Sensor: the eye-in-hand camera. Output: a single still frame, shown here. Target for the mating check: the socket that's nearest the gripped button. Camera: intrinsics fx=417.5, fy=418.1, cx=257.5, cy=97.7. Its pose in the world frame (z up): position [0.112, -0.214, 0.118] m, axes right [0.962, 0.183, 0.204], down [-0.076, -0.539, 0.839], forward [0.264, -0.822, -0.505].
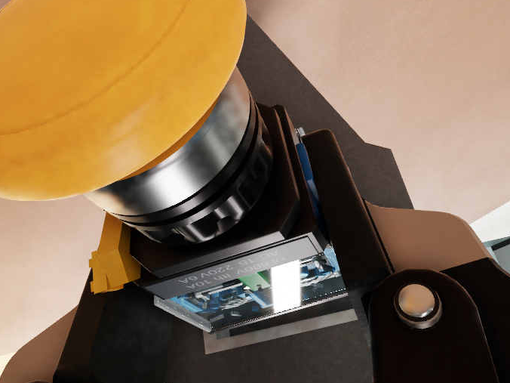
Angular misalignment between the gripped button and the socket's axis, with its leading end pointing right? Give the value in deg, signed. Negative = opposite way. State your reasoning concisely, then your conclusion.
Leading end at x=273, y=253
50 mm back along its center line: x=179, y=146
If it were straight, that would be at x=249, y=193
The difference has a component of 75.3 px left
At about 6.47 px/mm, that's 75.3 / 6.47 = 11.6 mm
Its back end leans asin(11.6 / 50) = 13° that way, so its leading end points right
=> 13

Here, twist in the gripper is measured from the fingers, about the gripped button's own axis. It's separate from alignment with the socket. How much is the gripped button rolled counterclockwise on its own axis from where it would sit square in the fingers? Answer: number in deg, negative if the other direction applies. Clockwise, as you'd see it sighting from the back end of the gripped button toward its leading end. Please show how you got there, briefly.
Across its leading end, its midline runs from x=206, y=274 to x=343, y=232
Square in the fingers, that would run from x=206, y=275 to x=343, y=230
So it's rolled about 1° clockwise
=> -1

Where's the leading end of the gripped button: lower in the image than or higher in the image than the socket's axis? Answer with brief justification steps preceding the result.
Leading end at x=273, y=253, socket at x=283, y=252
Gap along the axis ≈ 7.6 mm
Pushed straight in, it lands at x=275, y=258
Its miss has a component of 6.2 px down in the image
Scale that way ≈ 4.01 px/mm
Offset = 6.2 / 4.01 = 1.5 mm
=> Lower

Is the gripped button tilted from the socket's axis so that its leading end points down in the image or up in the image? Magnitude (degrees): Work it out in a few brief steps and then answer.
Leading end at x=273, y=253
50 mm back along its center line: x=179, y=146
If it were straight, that would be at x=249, y=193
The difference has a component of 54.6 px up in the image
At about 6.26 px/mm, that's 54.6 / 6.26 = 8.7 mm
Its back end leans asin(8.7 / 50) = 10° that way, so its leading end points down in the image
=> Down, 10°

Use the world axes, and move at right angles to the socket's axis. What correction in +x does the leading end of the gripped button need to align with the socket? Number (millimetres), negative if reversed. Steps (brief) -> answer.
Move right ≈ 2.1 mm, along [0.94, 0.28, 0.21]
Move down in the image ≈ -1.5 mm, along [-0.20, -0.06, 0.98]
x: 2.1 × 0.94 + -1.5 × -0.2 = 2.3 mm
=> 2.3

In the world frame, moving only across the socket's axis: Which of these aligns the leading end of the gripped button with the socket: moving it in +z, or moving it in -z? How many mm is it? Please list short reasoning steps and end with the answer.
Move right ≈ 2.1 mm, along [0.94, 0.28, 0.21]
Move down in the image ≈ -1.5 mm, along [-0.20, -0.06, 0.98]
z: 2.1 × 0.21 + -1.5 × 0.98 = -1.0 mm
=> -z, 1.0 mm

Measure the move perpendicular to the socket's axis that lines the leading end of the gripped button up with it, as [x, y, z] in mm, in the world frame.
[2.3, 0.7, -1.1]

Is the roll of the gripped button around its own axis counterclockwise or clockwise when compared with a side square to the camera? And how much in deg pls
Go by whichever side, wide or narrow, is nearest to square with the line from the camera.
Clockwise, 29°

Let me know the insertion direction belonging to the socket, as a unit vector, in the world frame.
[0.29, -0.96, 0.00]
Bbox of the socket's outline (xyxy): [200, 177, 379, 339]
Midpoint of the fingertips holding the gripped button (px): x=235, y=194
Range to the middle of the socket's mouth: 11.8 cm
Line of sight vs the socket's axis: 10°
